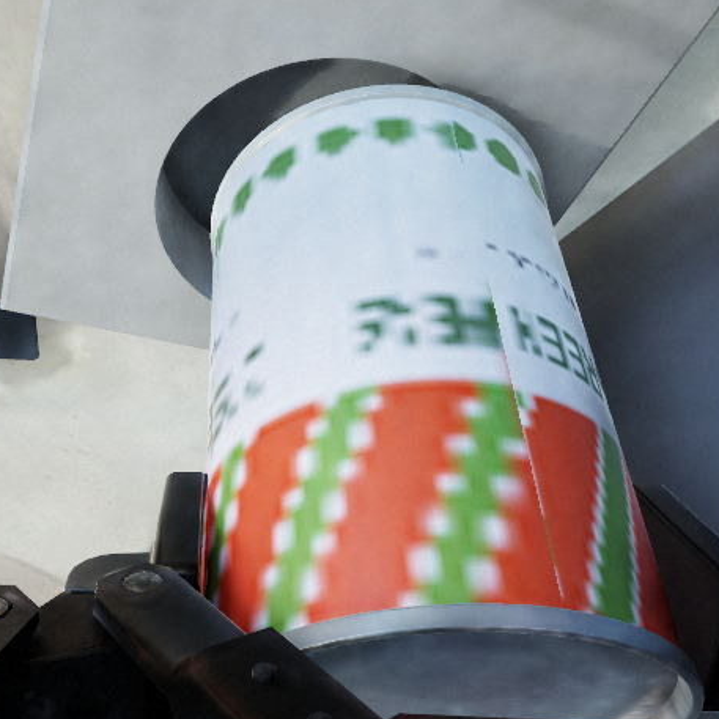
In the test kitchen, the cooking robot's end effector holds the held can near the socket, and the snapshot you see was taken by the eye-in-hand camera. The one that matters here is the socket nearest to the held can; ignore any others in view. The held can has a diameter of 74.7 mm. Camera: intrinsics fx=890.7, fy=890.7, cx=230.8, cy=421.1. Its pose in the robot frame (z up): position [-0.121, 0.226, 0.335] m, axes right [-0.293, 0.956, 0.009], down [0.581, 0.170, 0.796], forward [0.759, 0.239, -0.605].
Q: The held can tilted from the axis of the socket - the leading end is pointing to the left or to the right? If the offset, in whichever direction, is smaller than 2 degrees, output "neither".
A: neither

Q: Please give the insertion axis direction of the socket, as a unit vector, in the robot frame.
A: [0.00, 0.00, -1.00]

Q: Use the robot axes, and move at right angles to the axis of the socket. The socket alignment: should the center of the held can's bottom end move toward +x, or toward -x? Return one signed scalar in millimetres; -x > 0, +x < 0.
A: -0.6

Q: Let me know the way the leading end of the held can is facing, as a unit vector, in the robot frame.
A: [-0.01, 0.02, -1.00]

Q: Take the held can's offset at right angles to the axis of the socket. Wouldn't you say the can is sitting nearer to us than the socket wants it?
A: No
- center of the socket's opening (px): (321, 212)
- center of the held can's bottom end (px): (374, 231)
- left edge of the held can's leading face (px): (214, 255)
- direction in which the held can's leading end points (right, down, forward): [0.01, -0.80, 0.60]
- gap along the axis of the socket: 3.1 mm
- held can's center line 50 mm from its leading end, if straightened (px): (401, 403)
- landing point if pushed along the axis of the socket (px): (372, 222)
